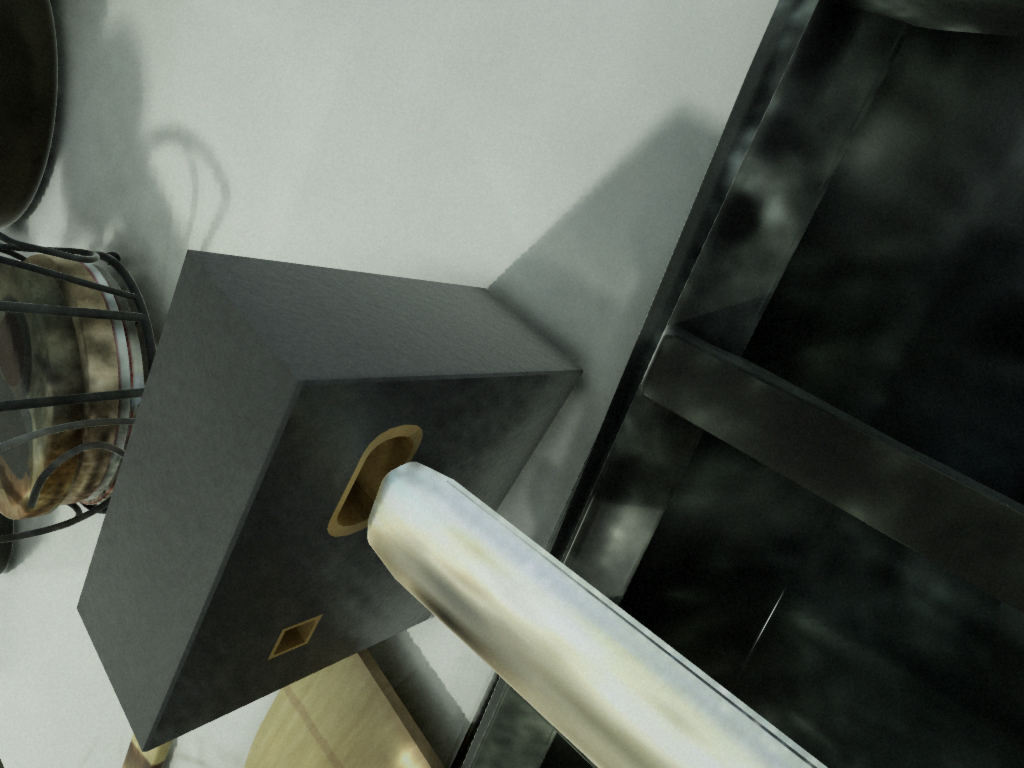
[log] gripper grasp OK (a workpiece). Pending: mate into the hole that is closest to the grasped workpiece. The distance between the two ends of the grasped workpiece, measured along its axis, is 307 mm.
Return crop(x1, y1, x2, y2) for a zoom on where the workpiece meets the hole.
crop(220, 238, 750, 768)
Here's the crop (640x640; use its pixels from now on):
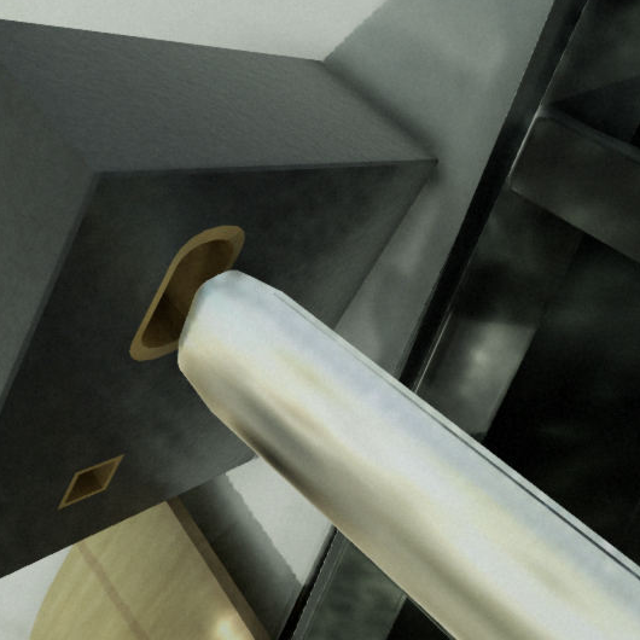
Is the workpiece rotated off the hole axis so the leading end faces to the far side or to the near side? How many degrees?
3.2 deg to the far side
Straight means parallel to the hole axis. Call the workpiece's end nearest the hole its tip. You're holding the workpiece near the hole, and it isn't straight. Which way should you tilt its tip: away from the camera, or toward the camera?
toward
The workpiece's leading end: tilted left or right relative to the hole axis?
Left
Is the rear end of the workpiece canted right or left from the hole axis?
Right
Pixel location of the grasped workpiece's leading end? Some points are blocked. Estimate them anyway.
(200, 313)
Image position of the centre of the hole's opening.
(187, 295)
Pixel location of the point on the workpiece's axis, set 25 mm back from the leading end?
(331, 421)
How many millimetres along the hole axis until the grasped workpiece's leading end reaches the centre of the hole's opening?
3.6 mm
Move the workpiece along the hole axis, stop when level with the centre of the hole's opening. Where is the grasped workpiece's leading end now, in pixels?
(186, 296)
